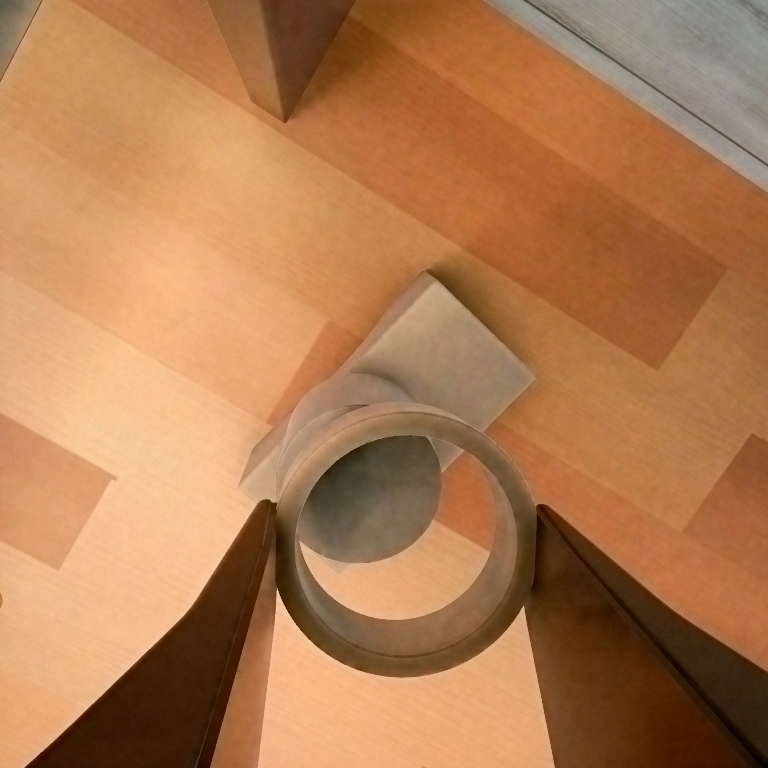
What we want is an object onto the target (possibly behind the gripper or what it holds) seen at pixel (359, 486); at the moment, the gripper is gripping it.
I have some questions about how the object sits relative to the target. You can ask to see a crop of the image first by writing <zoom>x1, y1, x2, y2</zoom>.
<zoom>220, 310, 630, 720</zoom>
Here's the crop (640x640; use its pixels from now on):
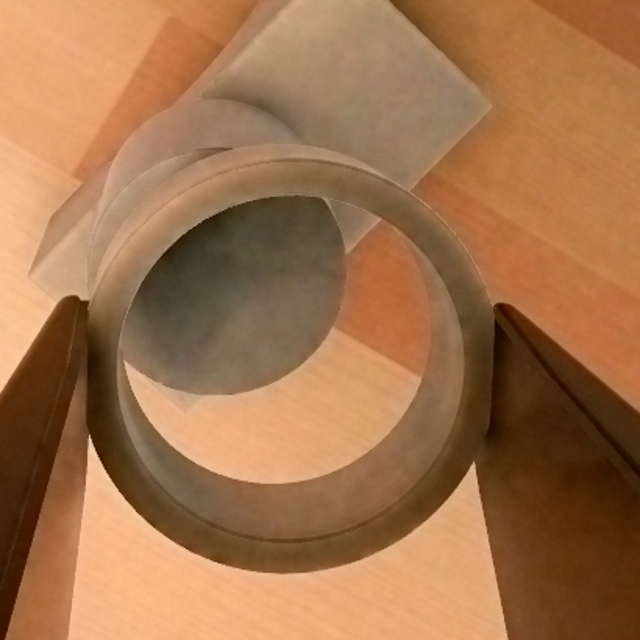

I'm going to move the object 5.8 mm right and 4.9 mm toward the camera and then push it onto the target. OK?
Not yet. That move goes the wrong way. Tilt the object's tail end 3 deg left and 7 deg away from the camera, pivoting on its leading end. Shift the object 5.8 mm left and 4.9 mm toward the camera. Then push it straight on.

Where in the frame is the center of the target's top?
x=217, y=275

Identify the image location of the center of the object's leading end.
x=277, y=331

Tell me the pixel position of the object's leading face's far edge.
x=298, y=514

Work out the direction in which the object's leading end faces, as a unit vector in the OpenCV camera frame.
[-0.08, -0.07, 0.99]

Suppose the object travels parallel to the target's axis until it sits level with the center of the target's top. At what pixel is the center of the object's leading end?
x=274, y=311

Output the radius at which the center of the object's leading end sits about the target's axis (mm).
7.6 mm

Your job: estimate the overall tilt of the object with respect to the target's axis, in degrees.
8 deg
